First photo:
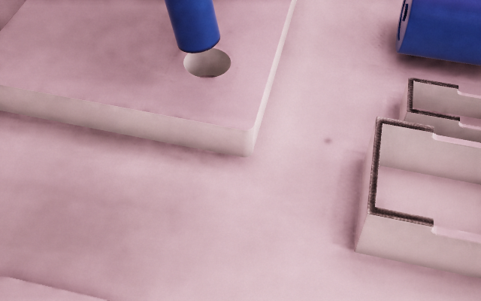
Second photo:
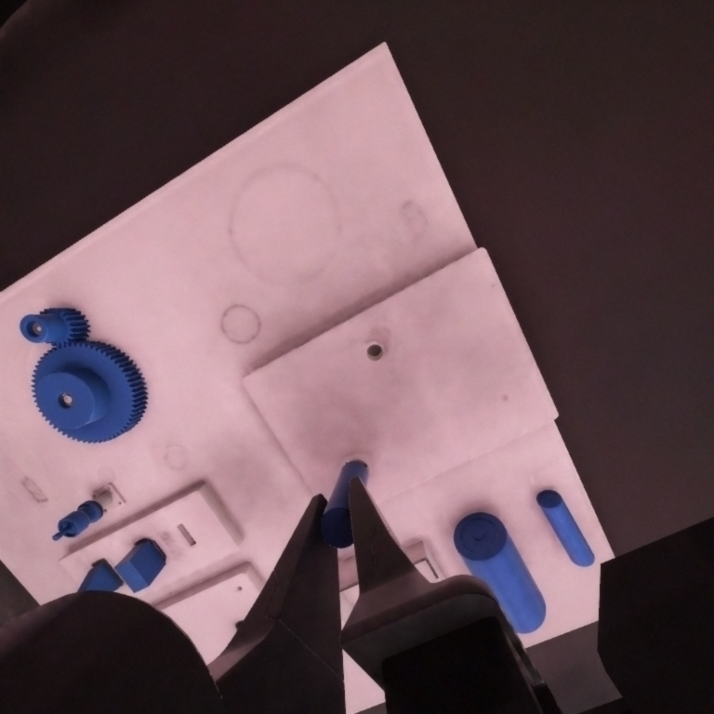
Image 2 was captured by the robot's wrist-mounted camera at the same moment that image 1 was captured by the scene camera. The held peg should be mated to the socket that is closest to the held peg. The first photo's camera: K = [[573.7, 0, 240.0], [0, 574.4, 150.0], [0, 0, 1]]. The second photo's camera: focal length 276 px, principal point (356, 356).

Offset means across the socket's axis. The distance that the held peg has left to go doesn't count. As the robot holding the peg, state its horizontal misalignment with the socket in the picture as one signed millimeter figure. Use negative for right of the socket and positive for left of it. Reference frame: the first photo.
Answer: +2.8 mm
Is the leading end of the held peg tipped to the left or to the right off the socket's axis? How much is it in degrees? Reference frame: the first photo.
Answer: 11.0° right
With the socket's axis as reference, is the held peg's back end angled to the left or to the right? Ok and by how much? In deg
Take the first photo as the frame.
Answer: 11.0° left
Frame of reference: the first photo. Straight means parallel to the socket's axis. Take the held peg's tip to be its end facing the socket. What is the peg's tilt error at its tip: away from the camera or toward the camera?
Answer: The tip is off by 3.7° toward the camera.
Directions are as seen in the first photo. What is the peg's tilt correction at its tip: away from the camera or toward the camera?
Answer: The tip needs 3.7° away from the camera.
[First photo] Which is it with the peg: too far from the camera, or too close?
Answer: Too far from the camera, 2.5 mm.
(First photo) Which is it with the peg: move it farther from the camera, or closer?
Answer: Move it closer to the camera, 2.5 mm.
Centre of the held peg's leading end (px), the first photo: (199, 40)
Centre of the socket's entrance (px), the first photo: (207, 62)
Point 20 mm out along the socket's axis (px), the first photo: (206, 16)
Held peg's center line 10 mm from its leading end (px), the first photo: (192, 17)
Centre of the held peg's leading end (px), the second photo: (354, 474)
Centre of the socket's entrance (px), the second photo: (355, 472)
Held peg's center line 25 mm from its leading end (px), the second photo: (348, 496)
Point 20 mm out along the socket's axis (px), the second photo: (354, 495)
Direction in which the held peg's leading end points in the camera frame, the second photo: [0.11, 0.00, 0.99]
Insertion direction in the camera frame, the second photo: [0.02, -0.18, 0.98]
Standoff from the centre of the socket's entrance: 7.7 mm
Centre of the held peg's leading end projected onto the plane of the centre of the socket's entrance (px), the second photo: (354, 466)
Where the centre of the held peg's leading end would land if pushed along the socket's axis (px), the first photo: (199, 57)
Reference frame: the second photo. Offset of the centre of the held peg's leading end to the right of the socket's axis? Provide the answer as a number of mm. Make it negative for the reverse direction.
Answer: -0.4
